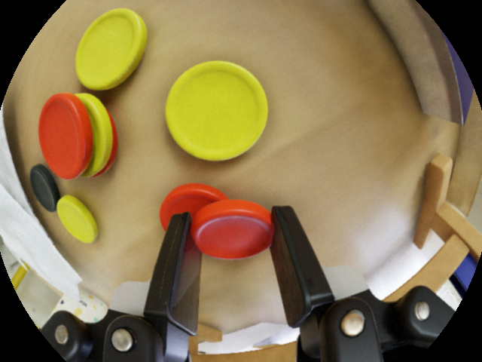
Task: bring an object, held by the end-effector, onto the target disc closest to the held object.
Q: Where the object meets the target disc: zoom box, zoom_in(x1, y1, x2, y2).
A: zoom_in(90, 80, 360, 350)
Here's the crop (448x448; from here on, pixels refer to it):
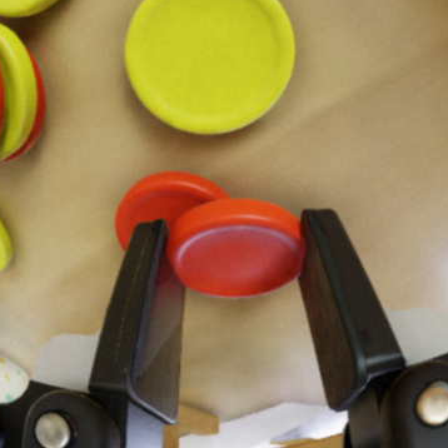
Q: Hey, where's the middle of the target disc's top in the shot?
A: [176, 239]
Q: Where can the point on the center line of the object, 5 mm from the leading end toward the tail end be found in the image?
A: [237, 264]
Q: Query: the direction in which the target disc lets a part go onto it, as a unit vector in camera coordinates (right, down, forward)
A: [-0.07, -0.45, 0.89]
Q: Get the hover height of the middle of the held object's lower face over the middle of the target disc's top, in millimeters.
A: 3.1 mm
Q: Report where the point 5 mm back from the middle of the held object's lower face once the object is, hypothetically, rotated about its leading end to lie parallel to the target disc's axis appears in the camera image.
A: [237, 261]
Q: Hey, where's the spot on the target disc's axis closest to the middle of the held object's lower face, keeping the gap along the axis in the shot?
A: [174, 247]
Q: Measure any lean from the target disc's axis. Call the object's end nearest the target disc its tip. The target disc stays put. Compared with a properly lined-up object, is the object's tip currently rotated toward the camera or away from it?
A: The tip is rotated 11° toward the camera.
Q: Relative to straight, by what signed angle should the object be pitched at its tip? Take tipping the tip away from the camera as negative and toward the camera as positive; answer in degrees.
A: -11°
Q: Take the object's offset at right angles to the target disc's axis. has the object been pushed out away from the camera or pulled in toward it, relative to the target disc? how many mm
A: pulled in toward the camera, 2.3 mm
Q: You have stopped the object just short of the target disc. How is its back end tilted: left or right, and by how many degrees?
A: Right, 2°
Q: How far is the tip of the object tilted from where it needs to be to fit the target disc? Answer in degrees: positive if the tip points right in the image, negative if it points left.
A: -2°
